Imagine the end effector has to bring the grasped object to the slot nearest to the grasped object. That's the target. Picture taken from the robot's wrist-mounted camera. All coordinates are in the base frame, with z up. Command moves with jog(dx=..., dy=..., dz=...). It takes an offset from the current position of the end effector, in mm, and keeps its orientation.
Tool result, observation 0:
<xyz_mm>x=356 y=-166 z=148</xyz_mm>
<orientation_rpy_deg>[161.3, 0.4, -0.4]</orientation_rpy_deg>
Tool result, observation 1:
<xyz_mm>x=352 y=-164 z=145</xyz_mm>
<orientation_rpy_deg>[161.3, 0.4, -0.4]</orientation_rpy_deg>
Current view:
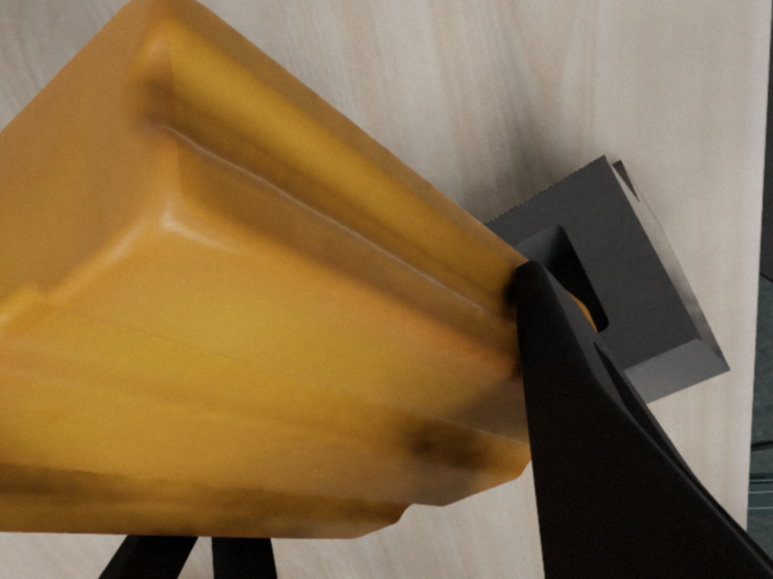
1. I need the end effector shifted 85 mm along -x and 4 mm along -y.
jog(dx=-85, dy=-4, dz=0)
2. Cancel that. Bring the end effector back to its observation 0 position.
jog(dx=4, dy=-2, dz=3)
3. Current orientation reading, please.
[161.3, 0.4, -0.4]
